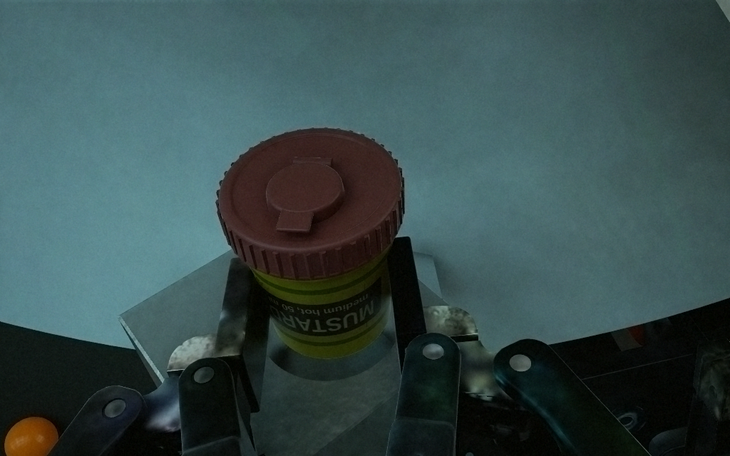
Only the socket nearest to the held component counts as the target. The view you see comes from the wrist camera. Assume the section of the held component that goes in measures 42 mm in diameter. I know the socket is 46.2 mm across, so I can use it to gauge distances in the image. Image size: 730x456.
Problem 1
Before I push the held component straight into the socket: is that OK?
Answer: Yes. It's lined up and straight, so slide it straight in.

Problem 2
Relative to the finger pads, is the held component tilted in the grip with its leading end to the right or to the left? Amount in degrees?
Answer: Left, 1°

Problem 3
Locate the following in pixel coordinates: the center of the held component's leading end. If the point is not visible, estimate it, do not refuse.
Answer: (331, 309)

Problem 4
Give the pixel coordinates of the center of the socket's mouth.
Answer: (329, 317)

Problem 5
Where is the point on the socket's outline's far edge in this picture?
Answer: (321, 263)

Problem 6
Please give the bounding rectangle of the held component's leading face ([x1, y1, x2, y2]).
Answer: [272, 264, 390, 360]

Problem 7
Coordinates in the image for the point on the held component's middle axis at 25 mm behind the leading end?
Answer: (322, 257)

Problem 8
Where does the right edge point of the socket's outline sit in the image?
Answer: (400, 305)

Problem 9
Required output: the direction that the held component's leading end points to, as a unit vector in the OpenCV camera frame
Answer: [0.07, 0.69, 0.72]

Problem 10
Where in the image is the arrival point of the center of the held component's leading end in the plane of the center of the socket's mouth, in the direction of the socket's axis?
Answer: (332, 314)
